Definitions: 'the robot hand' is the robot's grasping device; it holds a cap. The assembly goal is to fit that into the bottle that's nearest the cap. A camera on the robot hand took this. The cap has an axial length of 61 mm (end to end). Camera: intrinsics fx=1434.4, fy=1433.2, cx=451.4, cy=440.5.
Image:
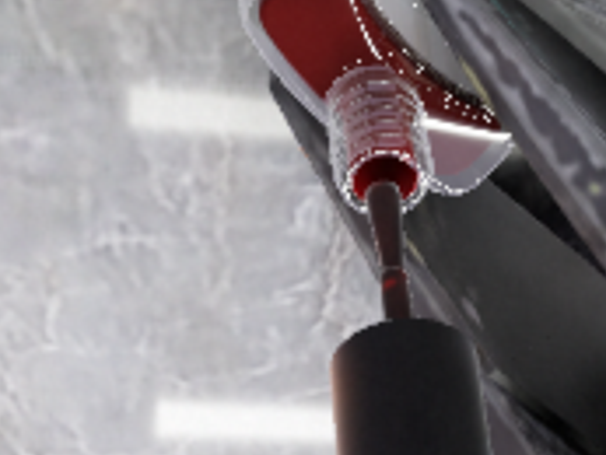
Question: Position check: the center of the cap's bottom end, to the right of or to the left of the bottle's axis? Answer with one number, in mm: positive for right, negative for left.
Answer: -0.3

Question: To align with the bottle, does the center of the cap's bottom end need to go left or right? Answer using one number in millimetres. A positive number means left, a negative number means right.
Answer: -0.3

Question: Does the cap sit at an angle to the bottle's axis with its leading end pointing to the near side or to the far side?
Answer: near side

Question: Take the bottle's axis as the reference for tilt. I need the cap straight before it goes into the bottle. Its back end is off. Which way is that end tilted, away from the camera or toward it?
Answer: Away from the camera.

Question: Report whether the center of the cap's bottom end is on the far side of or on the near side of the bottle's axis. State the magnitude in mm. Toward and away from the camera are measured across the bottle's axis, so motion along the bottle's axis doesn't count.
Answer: 4.8 mm to the near side

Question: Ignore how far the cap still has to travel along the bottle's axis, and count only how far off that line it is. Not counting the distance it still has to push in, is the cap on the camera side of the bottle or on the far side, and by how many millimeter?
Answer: On the camera side, 4.8 mm.
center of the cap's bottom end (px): (382, 189)
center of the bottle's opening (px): (384, 181)
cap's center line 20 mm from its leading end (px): (397, 327)
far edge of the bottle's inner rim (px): (387, 204)
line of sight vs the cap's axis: 45°
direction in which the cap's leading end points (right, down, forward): [-0.11, -0.81, 0.57]
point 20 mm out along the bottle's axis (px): (398, 304)
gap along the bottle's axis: 6.7 mm
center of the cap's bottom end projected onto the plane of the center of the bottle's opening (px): (378, 149)
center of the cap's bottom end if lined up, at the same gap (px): (389, 220)
